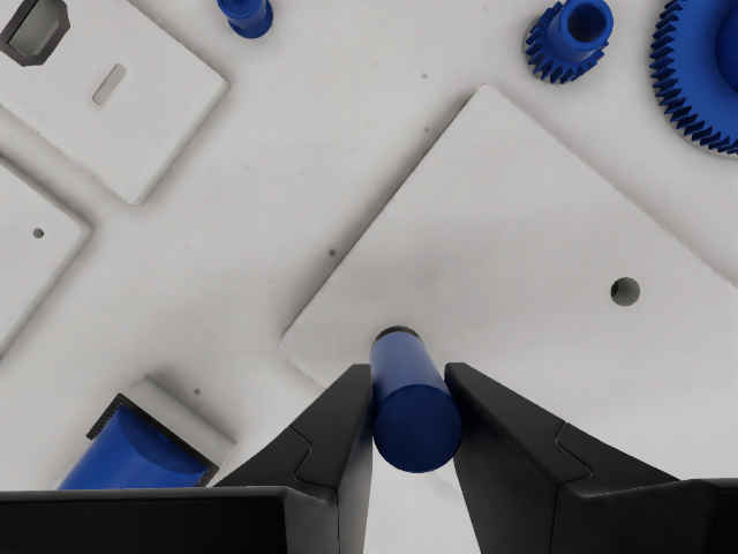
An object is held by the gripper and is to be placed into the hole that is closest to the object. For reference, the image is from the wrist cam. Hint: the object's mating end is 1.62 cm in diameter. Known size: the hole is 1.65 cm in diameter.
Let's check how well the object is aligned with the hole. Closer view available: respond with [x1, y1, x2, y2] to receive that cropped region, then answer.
[320, 280, 500, 460]
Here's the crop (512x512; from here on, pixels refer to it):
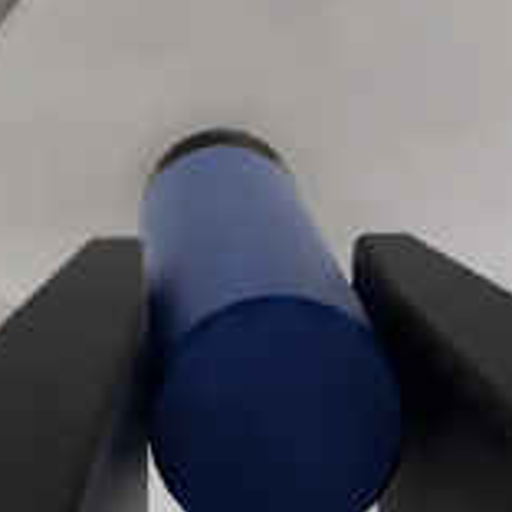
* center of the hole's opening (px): (221, 204)
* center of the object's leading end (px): (222, 227)
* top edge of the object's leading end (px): (222, 144)
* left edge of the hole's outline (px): (144, 204)
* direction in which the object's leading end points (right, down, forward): [-0.01, -0.08, 1.00]
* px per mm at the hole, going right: 9.0
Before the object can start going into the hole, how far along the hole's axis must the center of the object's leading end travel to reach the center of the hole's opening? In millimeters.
Can't tell exactly when looking along the axis: about 16 to 33 mm. A side view would settle it.
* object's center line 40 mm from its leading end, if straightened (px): (251, 373)
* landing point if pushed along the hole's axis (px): (212, 178)
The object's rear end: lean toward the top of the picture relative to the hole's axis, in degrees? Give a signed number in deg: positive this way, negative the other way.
1
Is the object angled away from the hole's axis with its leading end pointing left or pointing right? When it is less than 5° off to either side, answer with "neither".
neither
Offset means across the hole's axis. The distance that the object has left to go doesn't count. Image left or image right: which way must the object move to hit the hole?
Image right
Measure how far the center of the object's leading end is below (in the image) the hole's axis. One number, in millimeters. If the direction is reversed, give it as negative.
-2.9
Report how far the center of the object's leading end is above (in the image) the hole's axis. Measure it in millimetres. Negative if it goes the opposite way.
2.9
